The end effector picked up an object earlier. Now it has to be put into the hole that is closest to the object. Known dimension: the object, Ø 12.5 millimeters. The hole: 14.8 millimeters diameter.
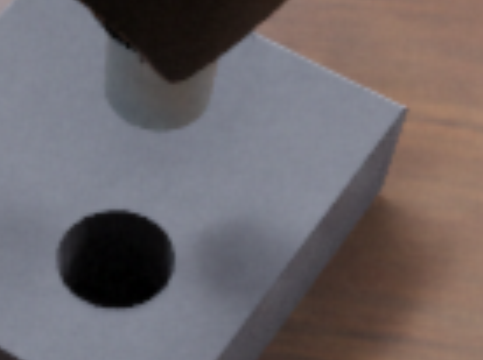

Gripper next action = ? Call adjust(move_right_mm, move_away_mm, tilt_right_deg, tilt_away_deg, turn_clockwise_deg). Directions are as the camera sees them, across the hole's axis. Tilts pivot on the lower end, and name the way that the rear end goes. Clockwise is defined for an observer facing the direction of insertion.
adjust(-4.2, -11.3, -3, 3, 0)
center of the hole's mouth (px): (115, 258)
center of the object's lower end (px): (157, 90)
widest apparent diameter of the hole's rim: 119 px
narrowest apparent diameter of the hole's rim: 98 px
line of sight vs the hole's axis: 37°
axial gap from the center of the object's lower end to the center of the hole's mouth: 16.4 mm
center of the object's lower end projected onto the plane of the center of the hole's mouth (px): (151, 186)
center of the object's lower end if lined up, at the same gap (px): (117, 167)
